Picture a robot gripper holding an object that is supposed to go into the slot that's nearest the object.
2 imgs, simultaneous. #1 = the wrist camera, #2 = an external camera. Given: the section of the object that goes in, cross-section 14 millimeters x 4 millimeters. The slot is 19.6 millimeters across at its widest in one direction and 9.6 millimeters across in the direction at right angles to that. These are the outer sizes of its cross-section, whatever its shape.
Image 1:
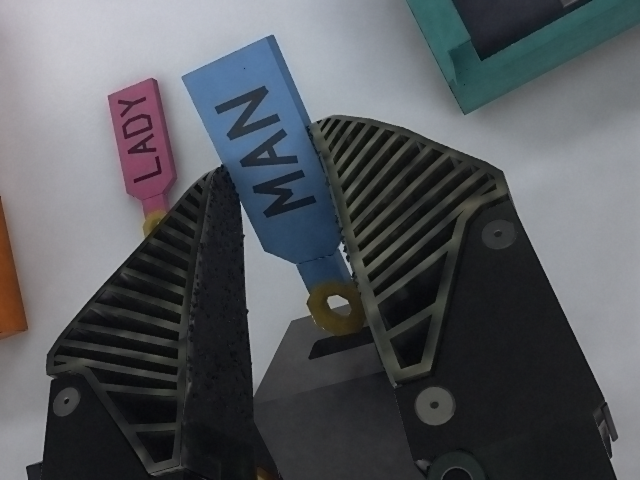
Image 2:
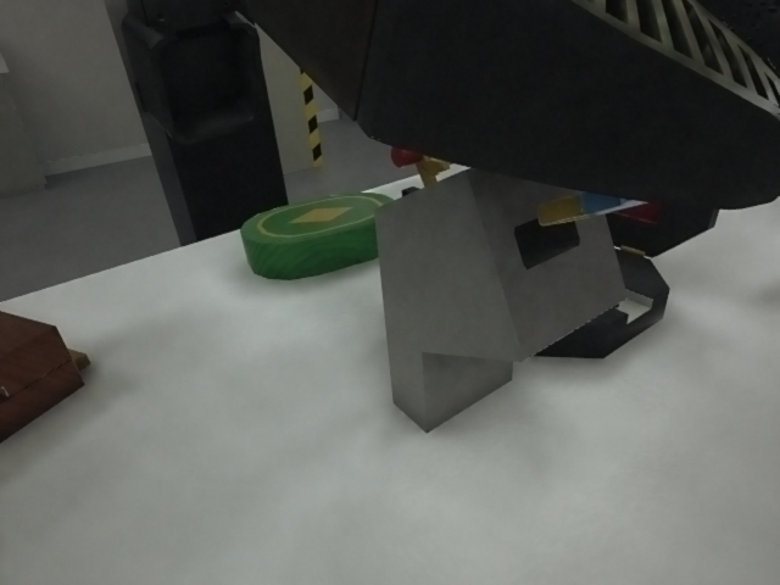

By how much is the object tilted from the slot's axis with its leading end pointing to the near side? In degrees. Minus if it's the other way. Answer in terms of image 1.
-0.9

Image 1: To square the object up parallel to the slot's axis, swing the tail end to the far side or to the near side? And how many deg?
Far side, 0.9°

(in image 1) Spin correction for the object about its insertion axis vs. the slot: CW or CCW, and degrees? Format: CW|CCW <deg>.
CCW 9.8

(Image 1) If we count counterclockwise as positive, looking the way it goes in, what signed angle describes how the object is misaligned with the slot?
-9.8°

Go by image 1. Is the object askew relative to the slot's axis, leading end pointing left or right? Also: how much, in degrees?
Right, 0.7°

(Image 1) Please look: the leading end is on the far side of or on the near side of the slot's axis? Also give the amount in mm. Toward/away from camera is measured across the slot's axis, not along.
Near side, 6 mm

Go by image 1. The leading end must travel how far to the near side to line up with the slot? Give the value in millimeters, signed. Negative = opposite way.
-6

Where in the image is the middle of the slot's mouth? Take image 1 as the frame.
(347, 340)

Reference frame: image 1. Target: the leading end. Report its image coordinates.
(350, 330)

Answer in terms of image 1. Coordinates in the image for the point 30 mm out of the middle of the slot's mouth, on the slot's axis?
(298, 230)

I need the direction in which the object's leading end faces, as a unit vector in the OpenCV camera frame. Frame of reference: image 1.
[0.39, 0.88, 0.28]

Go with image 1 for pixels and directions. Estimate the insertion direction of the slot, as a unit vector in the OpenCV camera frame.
[0.38, 0.89, 0.26]

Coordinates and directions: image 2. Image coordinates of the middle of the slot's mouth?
(548, 236)

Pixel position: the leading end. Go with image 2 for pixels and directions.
(547, 215)

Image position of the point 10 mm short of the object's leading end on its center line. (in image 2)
(588, 205)

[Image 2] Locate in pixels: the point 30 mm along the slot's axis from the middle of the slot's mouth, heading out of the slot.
(686, 210)

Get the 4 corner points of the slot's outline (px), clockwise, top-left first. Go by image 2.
(512, 228), (570, 205), (581, 244), (525, 270)

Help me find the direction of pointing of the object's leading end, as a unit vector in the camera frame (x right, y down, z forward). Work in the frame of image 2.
[-0.49, 0.07, 0.87]

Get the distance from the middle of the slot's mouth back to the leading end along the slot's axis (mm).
5 mm

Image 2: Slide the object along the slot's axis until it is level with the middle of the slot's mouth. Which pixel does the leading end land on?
(531, 219)

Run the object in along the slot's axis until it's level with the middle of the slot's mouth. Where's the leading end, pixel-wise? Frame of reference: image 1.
(358, 347)

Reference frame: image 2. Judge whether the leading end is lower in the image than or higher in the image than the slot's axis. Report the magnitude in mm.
Higher, 4 mm

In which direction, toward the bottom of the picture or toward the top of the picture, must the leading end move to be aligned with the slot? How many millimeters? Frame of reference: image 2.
Down, 4 mm
